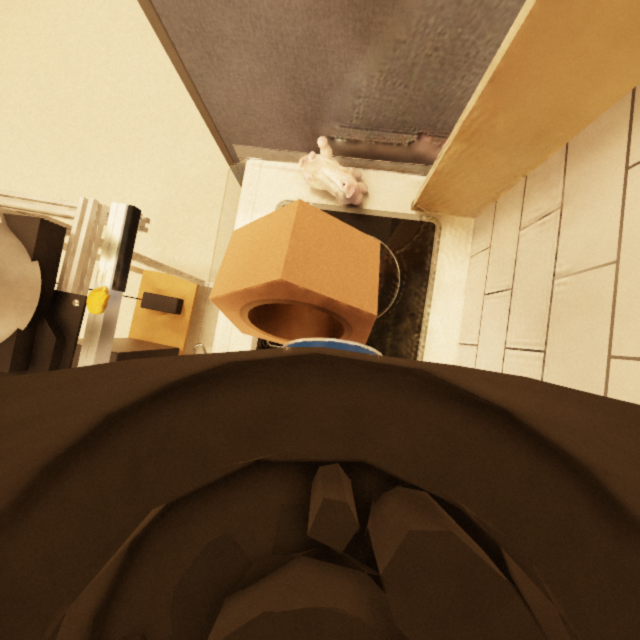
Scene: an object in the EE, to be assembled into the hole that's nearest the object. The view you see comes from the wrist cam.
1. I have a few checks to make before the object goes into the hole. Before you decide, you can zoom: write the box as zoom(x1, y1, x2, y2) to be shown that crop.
zoom(190, 180, 520, 510)
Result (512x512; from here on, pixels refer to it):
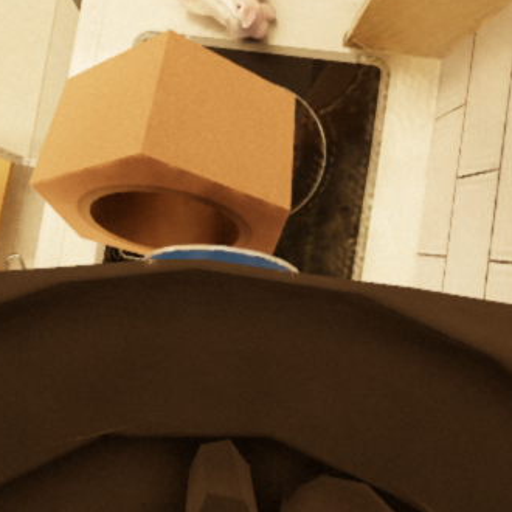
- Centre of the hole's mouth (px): (165, 227)
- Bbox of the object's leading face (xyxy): [142, 243, 300, 293]
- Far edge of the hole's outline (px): (166, 250)
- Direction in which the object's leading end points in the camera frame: [0.11, -0.90, 0.42]
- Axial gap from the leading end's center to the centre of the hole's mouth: 21.3 mm
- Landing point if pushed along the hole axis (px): (225, 226)
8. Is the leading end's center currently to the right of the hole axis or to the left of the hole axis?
Right
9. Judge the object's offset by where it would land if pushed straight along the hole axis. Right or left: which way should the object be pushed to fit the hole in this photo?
It should be pushed to the left.
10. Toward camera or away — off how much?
12.6 mm toward the camera.
